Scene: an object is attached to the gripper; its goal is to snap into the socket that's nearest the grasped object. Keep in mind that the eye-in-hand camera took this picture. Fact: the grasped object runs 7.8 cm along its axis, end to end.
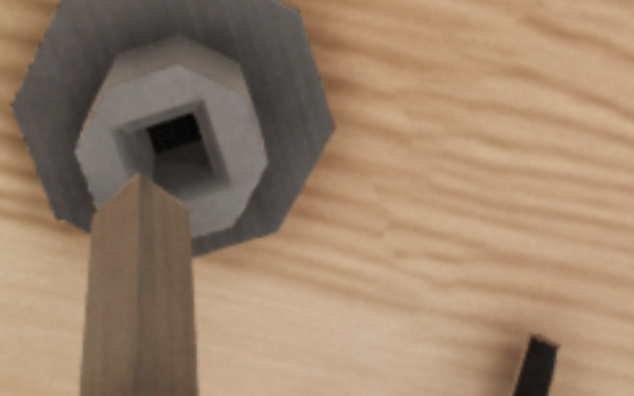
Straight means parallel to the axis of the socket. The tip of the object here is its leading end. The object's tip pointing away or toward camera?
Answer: toward
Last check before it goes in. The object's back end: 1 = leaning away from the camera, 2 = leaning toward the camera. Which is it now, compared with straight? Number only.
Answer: 1
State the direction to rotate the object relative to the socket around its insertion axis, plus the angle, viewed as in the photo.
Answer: clockwise, 28.9°
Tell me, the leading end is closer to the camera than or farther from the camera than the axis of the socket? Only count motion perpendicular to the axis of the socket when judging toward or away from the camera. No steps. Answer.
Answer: closer
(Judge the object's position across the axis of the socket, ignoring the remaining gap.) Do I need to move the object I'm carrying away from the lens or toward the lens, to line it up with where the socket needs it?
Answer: I need to move it away from the lens.
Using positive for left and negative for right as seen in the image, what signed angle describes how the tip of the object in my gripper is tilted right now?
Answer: 3.8°
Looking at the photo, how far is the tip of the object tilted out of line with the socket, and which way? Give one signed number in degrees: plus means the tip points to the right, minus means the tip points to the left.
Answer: -3.8°
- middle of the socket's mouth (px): (171, 157)
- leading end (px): (141, 203)
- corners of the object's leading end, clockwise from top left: (94, 205), (138, 165), (188, 200), (144, 238)
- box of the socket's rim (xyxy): [114, 103, 228, 211]
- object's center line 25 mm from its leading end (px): (139, 383)
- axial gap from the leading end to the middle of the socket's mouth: 28 mm
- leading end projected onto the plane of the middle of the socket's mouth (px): (151, 129)
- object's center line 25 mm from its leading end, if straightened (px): (127, 306)
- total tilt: 18.8°
